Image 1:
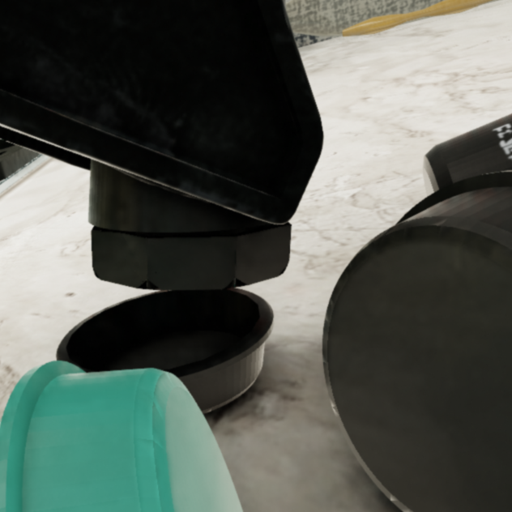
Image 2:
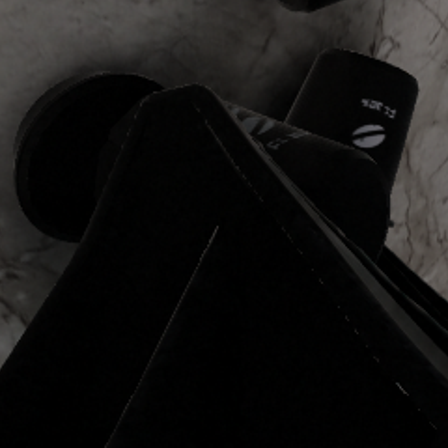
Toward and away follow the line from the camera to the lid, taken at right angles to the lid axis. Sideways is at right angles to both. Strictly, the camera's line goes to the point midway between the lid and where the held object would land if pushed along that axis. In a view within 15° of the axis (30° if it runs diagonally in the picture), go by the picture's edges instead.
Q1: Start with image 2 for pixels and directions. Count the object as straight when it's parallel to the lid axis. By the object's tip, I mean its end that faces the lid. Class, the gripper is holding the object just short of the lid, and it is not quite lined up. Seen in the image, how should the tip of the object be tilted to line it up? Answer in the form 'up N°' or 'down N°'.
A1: up 12°
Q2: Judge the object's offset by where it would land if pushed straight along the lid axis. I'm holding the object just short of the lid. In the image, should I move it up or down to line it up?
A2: down
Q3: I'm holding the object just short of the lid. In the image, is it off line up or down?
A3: up
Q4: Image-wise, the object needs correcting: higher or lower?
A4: Lower
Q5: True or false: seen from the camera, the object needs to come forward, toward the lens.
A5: True
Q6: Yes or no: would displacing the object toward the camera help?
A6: Yes
